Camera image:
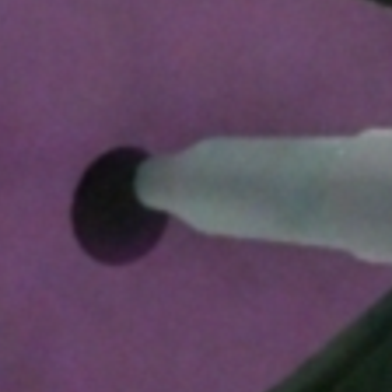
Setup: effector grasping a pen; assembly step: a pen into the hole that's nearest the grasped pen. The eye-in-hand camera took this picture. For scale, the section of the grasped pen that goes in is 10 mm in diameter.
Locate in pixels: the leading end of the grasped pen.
[129, 180]

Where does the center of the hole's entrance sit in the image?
[122, 205]

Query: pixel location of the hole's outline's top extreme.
[137, 146]

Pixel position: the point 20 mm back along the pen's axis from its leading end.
[269, 188]

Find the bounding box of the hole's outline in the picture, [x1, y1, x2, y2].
[71, 146, 171, 266]

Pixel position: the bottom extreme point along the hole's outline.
[107, 265]

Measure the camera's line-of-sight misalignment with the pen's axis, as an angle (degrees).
34

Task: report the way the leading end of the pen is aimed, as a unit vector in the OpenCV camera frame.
[-0.70, 0.08, 0.71]

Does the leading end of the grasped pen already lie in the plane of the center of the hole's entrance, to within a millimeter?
yes

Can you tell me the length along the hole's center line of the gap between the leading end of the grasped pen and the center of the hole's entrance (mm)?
0.4

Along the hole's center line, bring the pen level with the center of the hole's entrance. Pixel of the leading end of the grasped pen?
[127, 180]

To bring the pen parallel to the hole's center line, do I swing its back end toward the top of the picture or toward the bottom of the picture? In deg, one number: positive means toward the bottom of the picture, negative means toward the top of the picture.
5

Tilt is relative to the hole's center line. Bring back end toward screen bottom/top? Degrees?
Toward screen bottom, 5°

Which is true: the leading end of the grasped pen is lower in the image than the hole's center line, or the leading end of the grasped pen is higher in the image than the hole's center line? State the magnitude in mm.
2.3 mm higher

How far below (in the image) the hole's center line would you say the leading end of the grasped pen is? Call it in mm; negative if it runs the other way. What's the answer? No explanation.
-2.3

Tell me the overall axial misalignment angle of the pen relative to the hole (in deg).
5
